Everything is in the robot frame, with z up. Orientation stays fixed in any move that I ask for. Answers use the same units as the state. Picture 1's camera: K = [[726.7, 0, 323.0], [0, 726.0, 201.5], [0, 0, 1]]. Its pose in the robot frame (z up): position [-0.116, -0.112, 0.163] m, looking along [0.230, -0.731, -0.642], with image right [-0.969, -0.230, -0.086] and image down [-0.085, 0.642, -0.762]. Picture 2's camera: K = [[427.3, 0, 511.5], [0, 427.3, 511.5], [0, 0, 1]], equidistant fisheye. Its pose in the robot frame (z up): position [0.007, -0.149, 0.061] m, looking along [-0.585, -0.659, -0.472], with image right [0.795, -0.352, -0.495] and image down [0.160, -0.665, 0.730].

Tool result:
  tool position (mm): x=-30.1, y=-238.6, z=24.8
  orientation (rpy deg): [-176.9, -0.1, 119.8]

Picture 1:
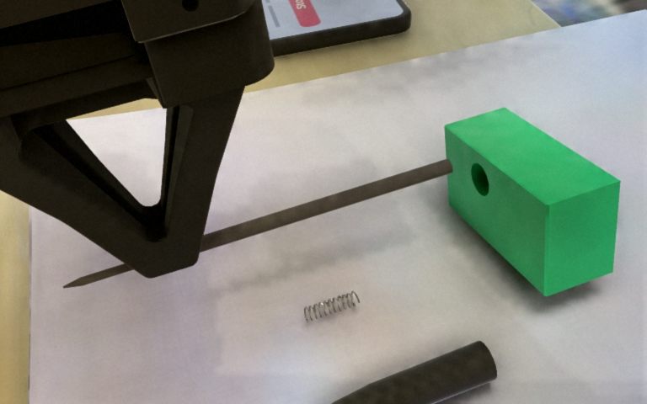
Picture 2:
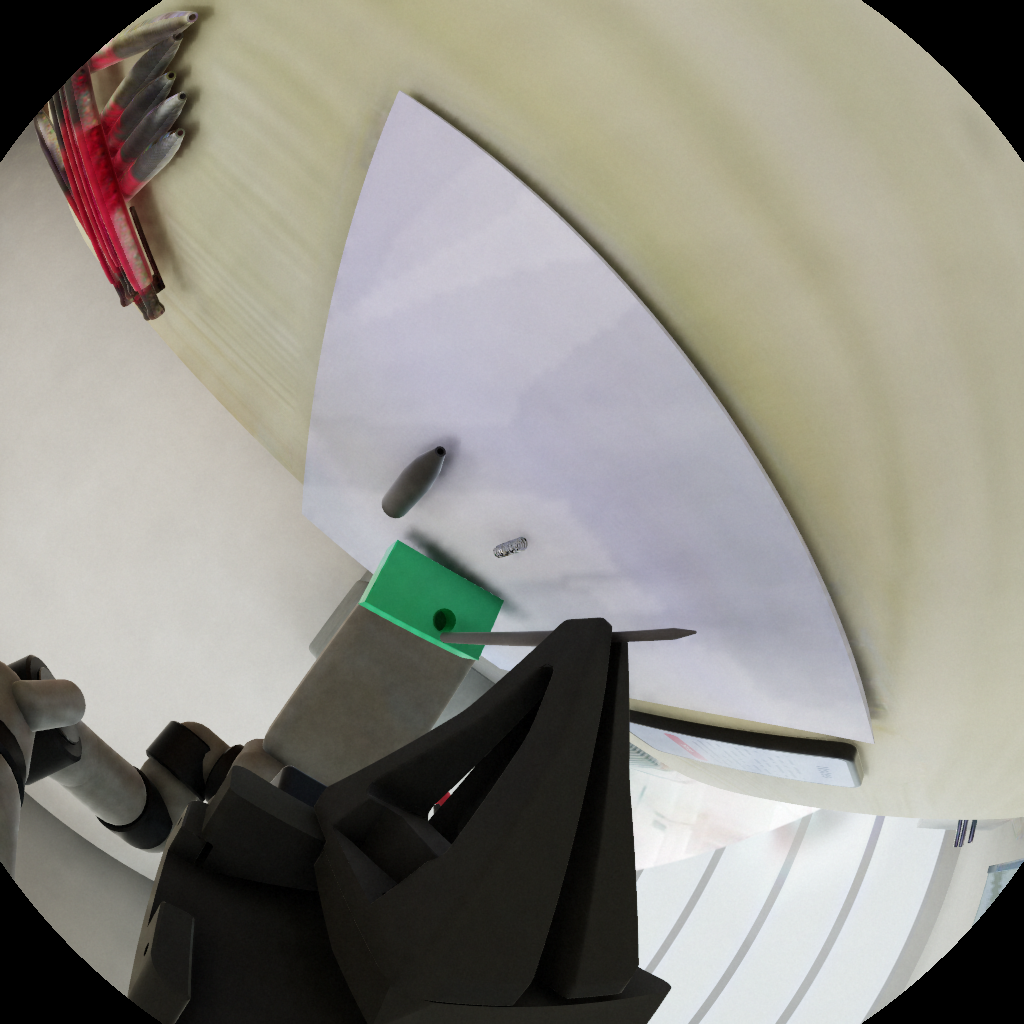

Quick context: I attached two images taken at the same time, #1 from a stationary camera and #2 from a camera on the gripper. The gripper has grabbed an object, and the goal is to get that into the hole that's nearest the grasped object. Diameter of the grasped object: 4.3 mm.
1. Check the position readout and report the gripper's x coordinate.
-30.1 mm
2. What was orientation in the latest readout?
[-176.9, -0.1, 119.8]
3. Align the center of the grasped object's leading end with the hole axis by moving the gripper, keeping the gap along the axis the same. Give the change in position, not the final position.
x=-0.9, y=1.3, z=-7.4
